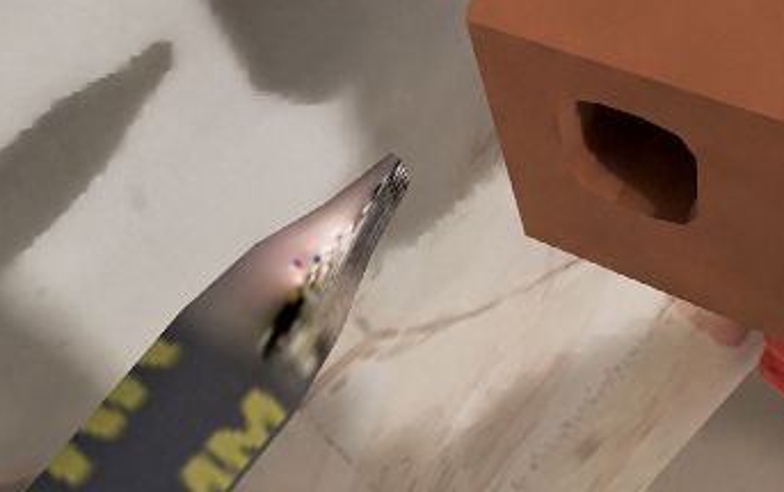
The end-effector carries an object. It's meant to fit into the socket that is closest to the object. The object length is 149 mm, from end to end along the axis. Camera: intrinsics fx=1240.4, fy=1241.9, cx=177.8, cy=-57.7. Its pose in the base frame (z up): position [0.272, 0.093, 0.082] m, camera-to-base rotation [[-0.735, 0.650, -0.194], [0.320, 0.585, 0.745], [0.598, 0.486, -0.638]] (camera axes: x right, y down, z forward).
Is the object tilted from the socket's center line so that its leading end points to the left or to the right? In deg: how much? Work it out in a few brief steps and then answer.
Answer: Leading end at [400, 168]
20 mm back along its center line: [226, 375]
If it were straight, that would be at [272, 408]
The difference has a component of 57.5 px to the left
At about 14.45 px/mm, that's 57.5 / 14.45 = 4.0 mm
Its tail end leans asin(4.0 / 20) = 12° that way, so its leading end points to the right
Final answer: 12 degrees right

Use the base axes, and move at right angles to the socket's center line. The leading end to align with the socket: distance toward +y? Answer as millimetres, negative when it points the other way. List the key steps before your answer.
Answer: Move to the right ≈ 13.6 mm, along [-0.29, 0.30, 0.91]
Move further from the camera ≈ -10.4 mm, along [0.09, 0.96, -0.28]
y: 13.6 × 0.3 + -10.4 × 0.96 = -5.9 mm
Final answer: -5.9

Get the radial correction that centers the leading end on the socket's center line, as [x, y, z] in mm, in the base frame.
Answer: [-5.0, -5.9, 15.3]

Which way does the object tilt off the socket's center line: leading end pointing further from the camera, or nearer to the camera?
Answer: Nearer

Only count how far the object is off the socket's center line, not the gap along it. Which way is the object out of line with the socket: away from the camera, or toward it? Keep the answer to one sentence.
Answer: It is out of line away from the camera.

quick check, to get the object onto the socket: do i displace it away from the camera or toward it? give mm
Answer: toward the camera, 10.4 mm

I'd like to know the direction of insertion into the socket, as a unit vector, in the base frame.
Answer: [-0.95, 0.00, -0.31]

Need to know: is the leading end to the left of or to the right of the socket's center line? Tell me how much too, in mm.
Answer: 13.6 mm left

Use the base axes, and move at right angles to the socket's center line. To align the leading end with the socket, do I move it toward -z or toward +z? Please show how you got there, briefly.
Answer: Move to the right ≈ 13.6 mm, along [-0.29, 0.30, 0.91]
Move further from the camera ≈ -10.4 mm, along [0.09, 0.96, -0.28]
z: 13.6 × 0.91 + -10.4 × -0.28 = 15.3 mm
Final answer: +z

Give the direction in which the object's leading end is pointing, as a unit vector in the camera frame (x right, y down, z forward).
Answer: [0.67, -0.69, 0.26]

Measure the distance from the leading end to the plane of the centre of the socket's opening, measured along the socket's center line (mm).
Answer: 4.1

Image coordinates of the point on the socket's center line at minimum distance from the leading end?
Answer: [603, 216]

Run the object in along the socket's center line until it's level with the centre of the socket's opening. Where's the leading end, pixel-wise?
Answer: [424, 123]

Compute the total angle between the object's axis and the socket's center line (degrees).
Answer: 12
